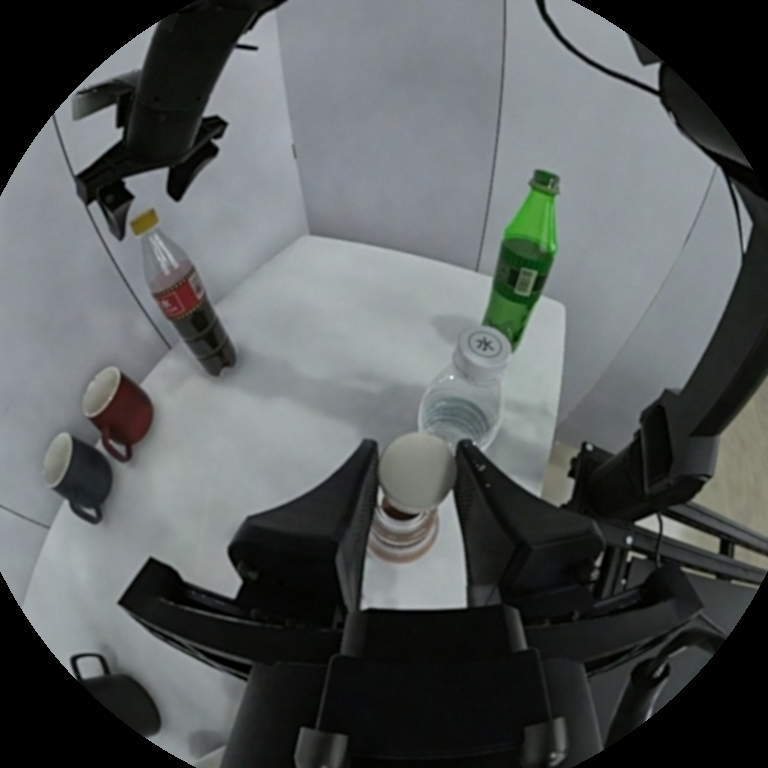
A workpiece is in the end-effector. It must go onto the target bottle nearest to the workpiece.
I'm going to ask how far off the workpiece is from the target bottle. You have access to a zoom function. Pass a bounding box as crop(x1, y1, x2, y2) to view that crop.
crop(340, 390, 500, 550)
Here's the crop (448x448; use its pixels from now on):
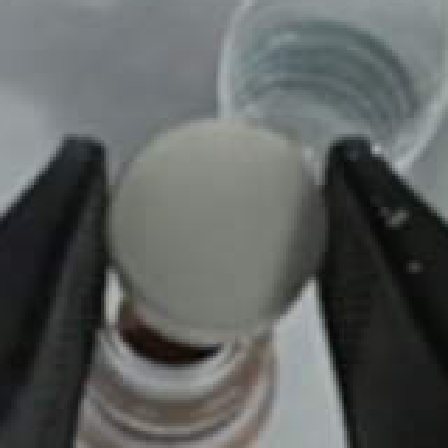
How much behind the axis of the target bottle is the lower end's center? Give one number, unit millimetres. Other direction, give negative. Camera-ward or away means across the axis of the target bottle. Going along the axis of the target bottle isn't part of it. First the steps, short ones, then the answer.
Lower end at x=212, y=245, target bottle at x=176, y=302
Gap along the axis ≈ 2.4 mm
Pushed straight on, it lands at x=211, y=249
Its miss has a component of 57.4 px away from the viewer
Scale that way ≈ 6.1 px/mm
Offset = 57.4 / 6.1 = 9.4 mm
Final answer: 9.4
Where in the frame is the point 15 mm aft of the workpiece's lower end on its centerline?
x=217, y=219
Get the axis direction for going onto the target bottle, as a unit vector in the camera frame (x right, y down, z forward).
[0.03, 0.58, 0.82]
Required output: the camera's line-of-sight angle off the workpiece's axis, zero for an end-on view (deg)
14°
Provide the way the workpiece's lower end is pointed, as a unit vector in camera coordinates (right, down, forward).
[0.06, 0.53, 0.84]
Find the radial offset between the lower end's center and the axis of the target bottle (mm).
10.2 mm
